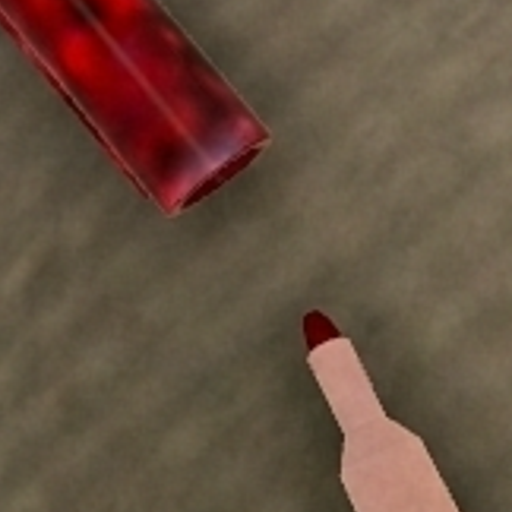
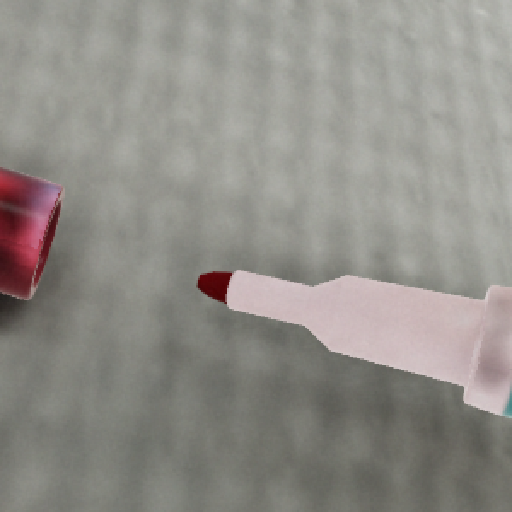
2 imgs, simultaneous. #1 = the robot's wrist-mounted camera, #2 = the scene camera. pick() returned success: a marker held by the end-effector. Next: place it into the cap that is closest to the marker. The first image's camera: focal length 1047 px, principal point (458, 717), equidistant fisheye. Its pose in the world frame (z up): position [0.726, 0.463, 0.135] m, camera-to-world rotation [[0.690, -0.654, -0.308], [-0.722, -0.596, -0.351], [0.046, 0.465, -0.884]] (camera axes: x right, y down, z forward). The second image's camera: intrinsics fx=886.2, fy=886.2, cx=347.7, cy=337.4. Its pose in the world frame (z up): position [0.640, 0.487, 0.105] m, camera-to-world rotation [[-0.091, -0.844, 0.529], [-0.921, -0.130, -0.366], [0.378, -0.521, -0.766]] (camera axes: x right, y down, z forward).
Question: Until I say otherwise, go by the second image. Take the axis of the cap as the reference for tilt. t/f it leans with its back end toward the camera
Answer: true
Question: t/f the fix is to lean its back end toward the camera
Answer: false
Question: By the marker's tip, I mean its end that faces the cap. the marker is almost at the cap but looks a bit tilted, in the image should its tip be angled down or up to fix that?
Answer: its tip should be angled up.
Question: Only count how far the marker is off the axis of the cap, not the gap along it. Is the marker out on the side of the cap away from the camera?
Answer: No
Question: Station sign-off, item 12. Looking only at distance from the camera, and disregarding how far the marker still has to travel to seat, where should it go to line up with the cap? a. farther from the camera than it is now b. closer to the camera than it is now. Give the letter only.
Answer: a
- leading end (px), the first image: (311, 314)
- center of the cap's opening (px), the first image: (221, 177)
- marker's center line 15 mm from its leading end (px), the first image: (365, 427)
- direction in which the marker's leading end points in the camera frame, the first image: [-0.43, -0.90, -0.12]
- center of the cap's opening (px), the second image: (47, 243)
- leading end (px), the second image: (199, 281)
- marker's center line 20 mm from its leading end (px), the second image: (346, 314)
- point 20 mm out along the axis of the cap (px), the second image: (196, 289)
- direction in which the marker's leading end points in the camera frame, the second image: [-0.97, -0.22, 0.10]
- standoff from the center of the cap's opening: 19.7 mm
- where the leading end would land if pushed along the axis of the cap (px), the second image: (48, 234)
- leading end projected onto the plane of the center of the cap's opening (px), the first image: (207, 183)
